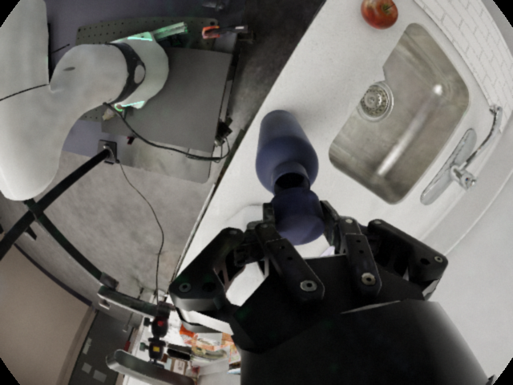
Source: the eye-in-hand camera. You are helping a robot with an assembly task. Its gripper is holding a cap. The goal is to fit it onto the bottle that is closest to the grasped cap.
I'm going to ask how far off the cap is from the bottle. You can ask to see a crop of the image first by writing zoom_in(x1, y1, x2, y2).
zoom_in(250, 140, 350, 240)
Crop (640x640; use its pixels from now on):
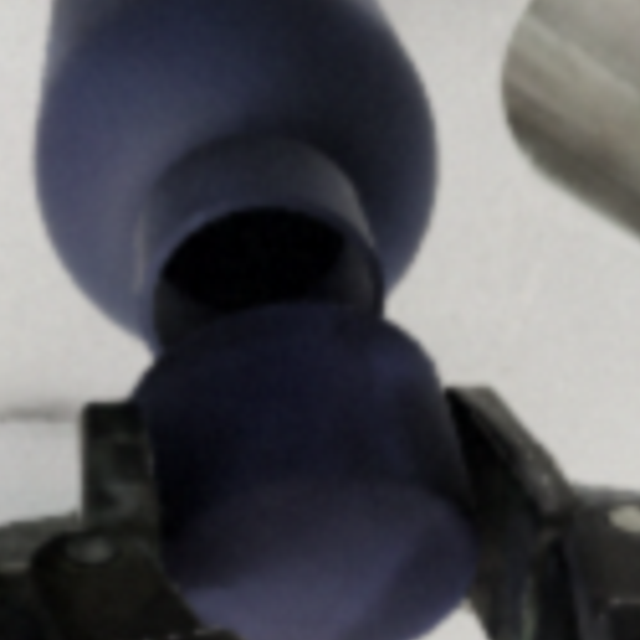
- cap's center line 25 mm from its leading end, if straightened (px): (303, 542)
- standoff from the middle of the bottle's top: 24.9 mm
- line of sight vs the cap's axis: 49°

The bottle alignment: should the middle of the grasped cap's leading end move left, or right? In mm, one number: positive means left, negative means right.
0.1
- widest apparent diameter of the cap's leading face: 322 px
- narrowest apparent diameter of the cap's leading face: 212 px
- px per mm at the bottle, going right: 6.8
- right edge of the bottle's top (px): (386, 285)
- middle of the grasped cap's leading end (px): (282, 416)

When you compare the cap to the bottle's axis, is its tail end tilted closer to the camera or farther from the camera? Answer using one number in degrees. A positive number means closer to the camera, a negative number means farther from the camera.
-13

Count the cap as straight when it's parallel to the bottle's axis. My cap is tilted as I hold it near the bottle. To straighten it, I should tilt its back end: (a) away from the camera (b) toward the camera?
b
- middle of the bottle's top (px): (262, 307)

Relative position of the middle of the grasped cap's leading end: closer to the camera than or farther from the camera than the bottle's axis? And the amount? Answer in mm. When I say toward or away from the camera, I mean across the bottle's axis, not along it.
farther, 1.6 mm
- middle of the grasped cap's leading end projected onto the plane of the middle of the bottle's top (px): (265, 316)
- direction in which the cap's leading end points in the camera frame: [-0.02, -0.71, 0.71]
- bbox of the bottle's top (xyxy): [138, 195, 384, 409]
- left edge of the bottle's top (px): (139, 329)
